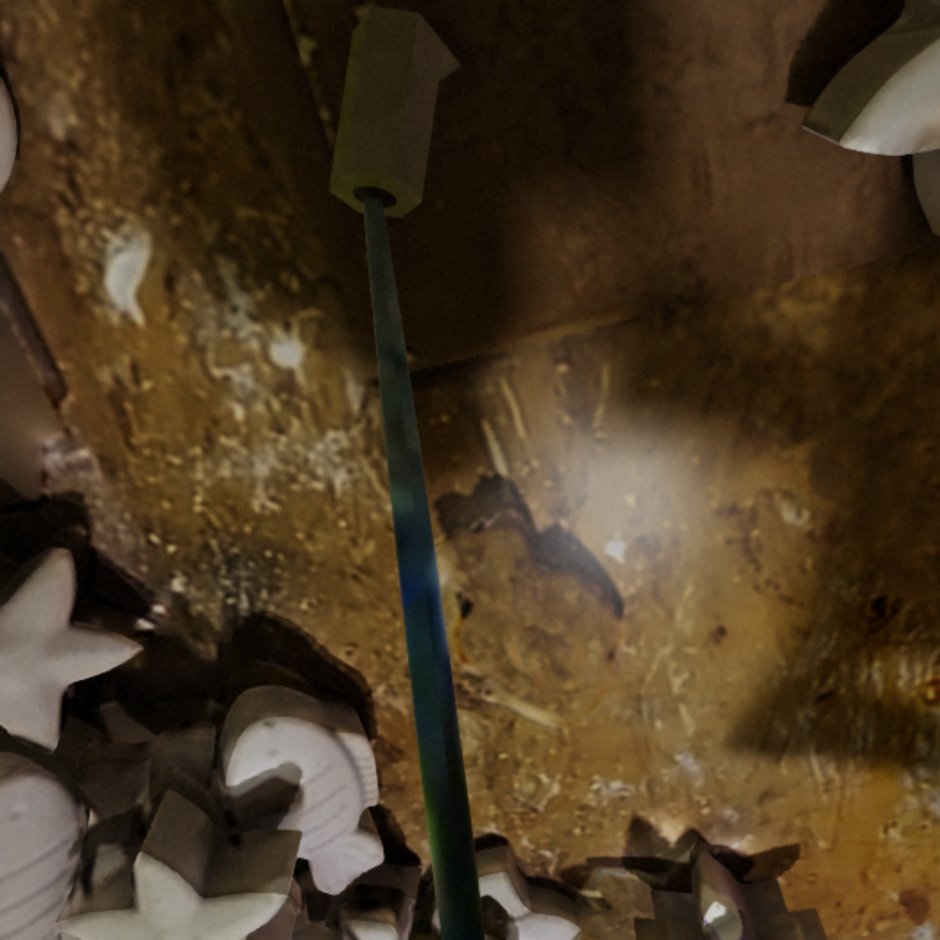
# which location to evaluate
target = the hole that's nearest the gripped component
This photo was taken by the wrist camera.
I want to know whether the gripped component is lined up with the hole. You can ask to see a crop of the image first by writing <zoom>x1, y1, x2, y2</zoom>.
<zoom>240, 110, 500, 370</zoom>
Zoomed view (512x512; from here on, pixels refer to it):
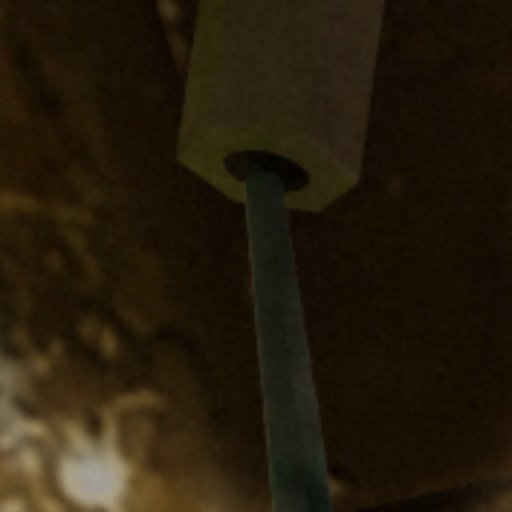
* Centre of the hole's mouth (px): (266, 171)
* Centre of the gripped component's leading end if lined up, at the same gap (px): (263, 192)
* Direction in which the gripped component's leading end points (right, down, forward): [-0.14, -0.98, 0.16]
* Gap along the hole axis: 0.21 cm

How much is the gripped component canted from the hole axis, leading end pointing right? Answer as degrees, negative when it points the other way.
-14

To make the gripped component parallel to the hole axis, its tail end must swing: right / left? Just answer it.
Left
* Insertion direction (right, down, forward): [0.13, -0.99, 0.07]
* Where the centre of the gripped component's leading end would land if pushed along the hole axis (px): (266, 161)

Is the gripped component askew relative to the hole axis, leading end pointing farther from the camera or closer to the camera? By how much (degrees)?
Farther, 9°

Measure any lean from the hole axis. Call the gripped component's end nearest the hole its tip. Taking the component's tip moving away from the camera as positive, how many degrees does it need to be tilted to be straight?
-9°
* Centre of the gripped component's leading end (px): (262, 183)
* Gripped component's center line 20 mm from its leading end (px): (288, 387)
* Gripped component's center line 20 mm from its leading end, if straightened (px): (231, 394)
